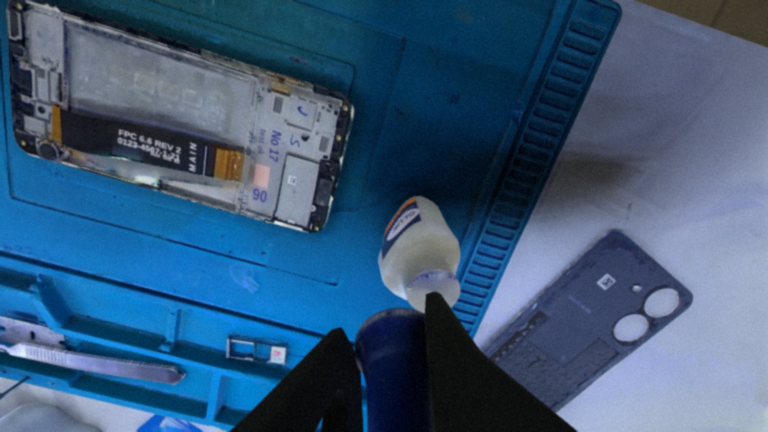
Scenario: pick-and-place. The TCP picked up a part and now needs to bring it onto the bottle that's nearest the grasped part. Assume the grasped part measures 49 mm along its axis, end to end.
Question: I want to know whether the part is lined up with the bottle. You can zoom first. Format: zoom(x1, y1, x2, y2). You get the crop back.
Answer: zoom(260, 172, 520, 432)
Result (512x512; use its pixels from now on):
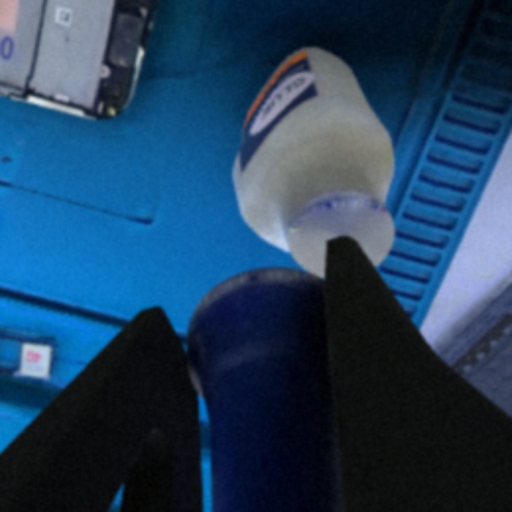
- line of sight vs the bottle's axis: 32 deg
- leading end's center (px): (271, 332)
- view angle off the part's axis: 39 deg
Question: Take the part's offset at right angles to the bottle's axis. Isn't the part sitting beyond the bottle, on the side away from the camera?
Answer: Yes
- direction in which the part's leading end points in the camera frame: [0.01, -0.29, 0.96]
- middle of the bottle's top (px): (340, 237)
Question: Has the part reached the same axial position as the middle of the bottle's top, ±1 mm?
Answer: no
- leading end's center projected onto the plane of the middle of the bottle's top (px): (269, 250)
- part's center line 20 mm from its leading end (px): (278, 460)
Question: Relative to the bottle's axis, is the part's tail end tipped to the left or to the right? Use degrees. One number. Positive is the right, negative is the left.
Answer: 1
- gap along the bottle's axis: 20.3 mm
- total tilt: 1 deg
